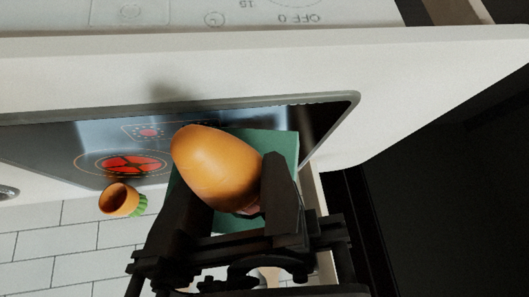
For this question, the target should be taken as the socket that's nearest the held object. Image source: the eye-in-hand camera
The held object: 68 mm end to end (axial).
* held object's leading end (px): (249, 188)
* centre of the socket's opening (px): (248, 187)
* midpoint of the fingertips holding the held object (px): (237, 174)
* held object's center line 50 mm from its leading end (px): (206, 154)
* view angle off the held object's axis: 28°
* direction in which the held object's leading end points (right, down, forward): [0.31, 0.43, 0.85]
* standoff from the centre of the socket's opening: 3.1 mm
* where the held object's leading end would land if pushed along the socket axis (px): (250, 189)
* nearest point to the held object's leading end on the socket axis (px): (247, 187)
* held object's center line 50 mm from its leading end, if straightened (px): (222, 169)
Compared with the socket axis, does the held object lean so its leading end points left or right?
right
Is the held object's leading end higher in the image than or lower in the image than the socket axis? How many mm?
lower, 0.9 mm
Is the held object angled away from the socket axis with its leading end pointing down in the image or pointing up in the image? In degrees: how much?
down, 8°
